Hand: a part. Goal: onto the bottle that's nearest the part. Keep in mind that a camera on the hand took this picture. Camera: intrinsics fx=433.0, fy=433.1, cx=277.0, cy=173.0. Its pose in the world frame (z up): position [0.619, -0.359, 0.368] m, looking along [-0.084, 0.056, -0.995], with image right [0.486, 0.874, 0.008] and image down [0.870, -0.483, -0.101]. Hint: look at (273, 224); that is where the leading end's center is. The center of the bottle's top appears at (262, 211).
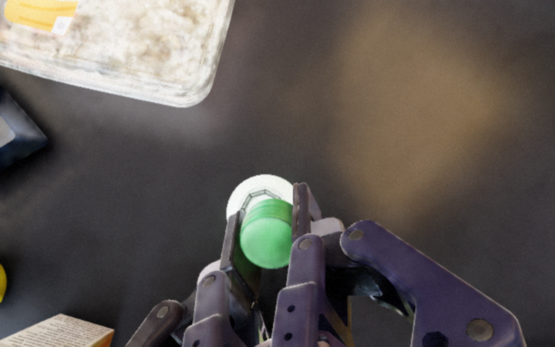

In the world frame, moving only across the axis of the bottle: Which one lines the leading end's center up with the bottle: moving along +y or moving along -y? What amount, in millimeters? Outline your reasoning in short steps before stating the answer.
Move right ≈ -5.3 mm, along [0.49, 0.87, 0.00]
Move down in the image ≈ -5.6 mm, along [0.87, -0.49, 0.00]
y: -5.3 × 0.87 + -5.6 × -0.49 = -1.9 mm
Answer: -y, 1.9 mm

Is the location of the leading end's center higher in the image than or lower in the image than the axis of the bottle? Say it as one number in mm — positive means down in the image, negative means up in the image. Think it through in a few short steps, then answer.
Leading end at (273, 224), bottle at (262, 211)
Gap along the axis ≈ 13.6 mm
Pushed straight on, it lands at (273, 223)
Its miss has a component of 12.0 px down in the image
Scale that way ≈ 2.15 px/mm
Offset = 12.0 / 2.15 = 5.6 mm
Answer: 5.6

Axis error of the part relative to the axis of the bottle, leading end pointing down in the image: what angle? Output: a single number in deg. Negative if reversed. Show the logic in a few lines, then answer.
Leading end at (273, 224)
10 mm back along its center line: (271, 234)
If it were straight, that would be at (273, 224)
The difference has a component of 10.2 px down in the image
At about 2.44 px/mm, that's 10.2 / 2.44 = 4.2 mm
Its rear end leans asin(4.2 / 10) = 25° that way, so its leading end points up in the image
Answer: -25

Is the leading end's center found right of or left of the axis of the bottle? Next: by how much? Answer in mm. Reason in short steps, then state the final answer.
Leading end at (273, 224), bottle at (262, 211)
Gap along the axis ≈ 13.6 mm
Pushed straight on, it lands at (273, 223)
Its miss has a component of 11.4 px right
Scale that way ≈ 2.14 px/mm
Offset = 11.4 / 2.14 = 5.3 mm
Answer: Right, 5.3 mm

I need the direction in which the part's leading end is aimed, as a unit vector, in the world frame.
[-0.32, 0.28, -0.90]

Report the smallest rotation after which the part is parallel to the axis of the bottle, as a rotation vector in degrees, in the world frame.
[-17, -19, 0]

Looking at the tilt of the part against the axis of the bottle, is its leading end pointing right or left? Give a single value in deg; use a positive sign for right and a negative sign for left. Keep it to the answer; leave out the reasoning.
5

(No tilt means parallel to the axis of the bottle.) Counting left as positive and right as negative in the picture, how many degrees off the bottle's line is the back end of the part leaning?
5°

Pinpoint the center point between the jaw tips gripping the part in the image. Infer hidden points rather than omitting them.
(274, 214)

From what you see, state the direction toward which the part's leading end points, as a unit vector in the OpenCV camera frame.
[0.08, -0.32, 0.94]
